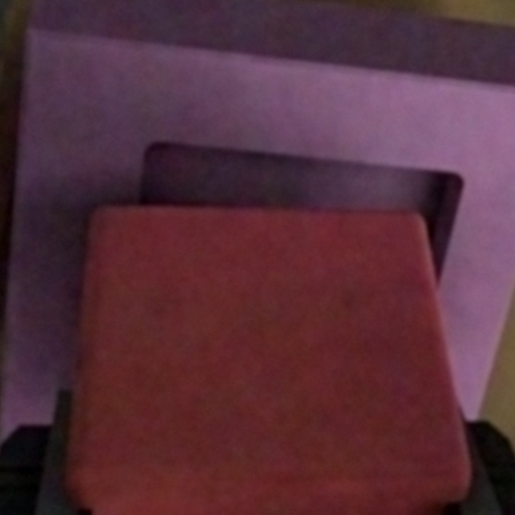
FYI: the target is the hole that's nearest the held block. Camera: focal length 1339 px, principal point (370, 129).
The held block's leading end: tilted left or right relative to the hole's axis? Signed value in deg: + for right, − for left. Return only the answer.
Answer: 0.5
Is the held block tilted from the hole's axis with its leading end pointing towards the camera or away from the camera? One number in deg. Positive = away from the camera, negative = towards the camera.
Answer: -8.4
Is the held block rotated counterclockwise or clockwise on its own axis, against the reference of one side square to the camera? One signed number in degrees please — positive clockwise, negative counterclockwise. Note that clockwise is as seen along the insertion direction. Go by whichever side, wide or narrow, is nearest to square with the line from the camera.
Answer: 5.0
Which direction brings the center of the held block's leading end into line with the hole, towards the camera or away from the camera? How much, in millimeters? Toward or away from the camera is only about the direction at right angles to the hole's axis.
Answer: towards, 1 mm
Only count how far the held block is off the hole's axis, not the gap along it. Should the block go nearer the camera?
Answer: Yes
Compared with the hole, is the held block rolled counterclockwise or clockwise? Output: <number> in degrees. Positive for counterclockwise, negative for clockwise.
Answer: 5.1
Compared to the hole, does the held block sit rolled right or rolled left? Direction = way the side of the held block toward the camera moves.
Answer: left
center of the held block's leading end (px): (251, 320)
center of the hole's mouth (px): (284, 290)
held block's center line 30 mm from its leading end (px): (257, 471)
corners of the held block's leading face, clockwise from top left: (92, 199), (422, 205), (384, 421), (96, 423)
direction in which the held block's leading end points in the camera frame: [-0.10, -0.61, 0.78]
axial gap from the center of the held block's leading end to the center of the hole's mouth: 6 mm
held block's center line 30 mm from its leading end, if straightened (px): (257, 449)
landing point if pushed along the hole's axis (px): (250, 298)
